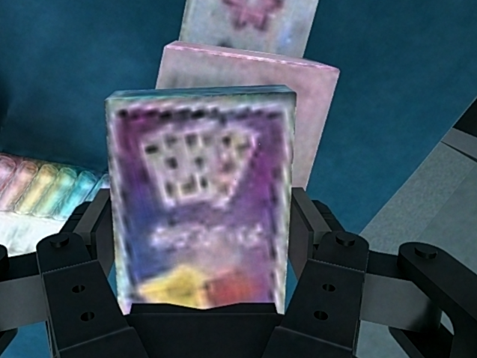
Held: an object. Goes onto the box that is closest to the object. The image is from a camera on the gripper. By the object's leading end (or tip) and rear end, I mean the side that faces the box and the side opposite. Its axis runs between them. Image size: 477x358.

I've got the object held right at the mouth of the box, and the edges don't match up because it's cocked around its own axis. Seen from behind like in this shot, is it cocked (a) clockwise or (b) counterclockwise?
b
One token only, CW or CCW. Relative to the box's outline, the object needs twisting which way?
CW
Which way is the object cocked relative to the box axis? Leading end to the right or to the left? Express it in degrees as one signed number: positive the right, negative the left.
-1
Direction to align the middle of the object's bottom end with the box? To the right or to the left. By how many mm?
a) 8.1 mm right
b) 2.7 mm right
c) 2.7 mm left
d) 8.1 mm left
a
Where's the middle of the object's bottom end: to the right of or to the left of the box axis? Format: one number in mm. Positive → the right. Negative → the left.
-8.1
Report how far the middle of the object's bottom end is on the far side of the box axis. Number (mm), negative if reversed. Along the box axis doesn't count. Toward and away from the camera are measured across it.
+9.6
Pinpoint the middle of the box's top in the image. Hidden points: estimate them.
(220, 179)
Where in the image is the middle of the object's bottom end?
(200, 206)
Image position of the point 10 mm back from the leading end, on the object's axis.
(200, 217)
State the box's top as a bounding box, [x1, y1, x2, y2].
[116, 32, 342, 302]
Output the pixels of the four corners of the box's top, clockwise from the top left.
(156, 32), (342, 70), (274, 302), (116, 273)
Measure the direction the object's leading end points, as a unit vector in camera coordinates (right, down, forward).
[0.00, -0.25, 0.97]
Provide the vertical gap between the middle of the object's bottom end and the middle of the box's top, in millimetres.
2.9
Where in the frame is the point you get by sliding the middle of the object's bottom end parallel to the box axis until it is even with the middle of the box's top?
(200, 203)
